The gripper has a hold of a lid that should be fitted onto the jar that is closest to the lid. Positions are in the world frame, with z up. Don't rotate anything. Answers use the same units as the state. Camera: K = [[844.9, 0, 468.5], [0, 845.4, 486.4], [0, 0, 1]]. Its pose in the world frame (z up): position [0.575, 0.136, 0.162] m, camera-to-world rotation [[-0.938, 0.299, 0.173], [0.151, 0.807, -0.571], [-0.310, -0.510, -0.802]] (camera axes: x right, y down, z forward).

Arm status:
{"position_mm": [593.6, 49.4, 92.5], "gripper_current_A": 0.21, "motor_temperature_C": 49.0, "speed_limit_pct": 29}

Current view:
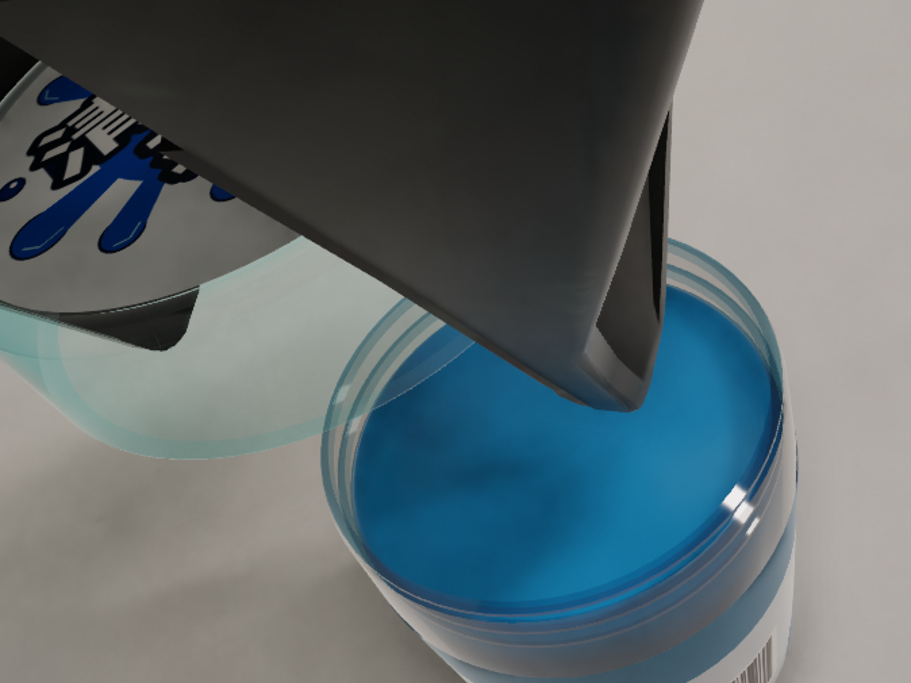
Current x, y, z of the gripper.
[593.6, 49.4, 92.5]
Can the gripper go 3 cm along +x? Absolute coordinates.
[623.6, 49.4, 92.5]
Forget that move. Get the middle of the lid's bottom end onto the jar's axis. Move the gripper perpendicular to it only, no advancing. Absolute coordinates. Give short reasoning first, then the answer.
Now at [593.6, 49.4, 92.5]
Move by [-16.4, 6.7, 0.0]
x: 593.6 - 16.4 = 577.2
y: 49.4 + 6.7 = 56.1
z: 92.5 + 0.0 = 92.5
=> [577.2, 56.1, 92.5]
